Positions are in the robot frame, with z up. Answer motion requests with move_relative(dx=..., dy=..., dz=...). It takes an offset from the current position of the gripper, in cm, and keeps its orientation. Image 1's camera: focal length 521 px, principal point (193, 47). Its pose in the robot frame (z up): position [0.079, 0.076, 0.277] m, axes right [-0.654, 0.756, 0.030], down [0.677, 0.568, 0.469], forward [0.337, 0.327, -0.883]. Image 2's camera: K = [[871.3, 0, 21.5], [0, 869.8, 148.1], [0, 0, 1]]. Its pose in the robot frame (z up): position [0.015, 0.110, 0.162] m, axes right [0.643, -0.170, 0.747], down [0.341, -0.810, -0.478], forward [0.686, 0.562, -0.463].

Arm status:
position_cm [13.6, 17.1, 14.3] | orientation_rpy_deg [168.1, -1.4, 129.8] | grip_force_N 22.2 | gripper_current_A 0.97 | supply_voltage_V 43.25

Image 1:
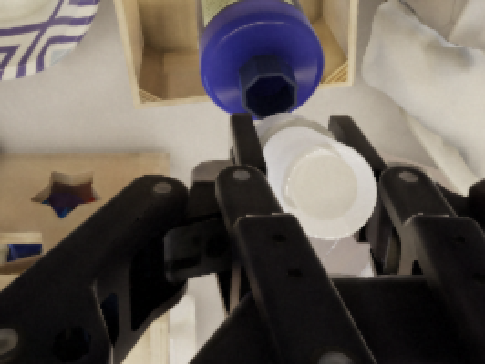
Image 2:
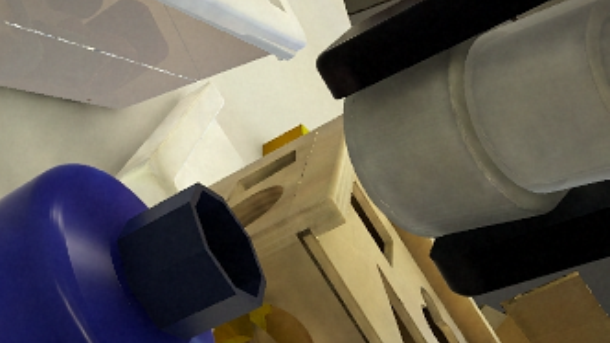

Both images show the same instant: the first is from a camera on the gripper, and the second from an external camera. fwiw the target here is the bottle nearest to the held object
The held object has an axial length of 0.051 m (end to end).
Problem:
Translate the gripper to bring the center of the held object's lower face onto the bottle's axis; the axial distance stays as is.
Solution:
move_relative(dx=-0.1, dy=-0.2, dz=0.0)
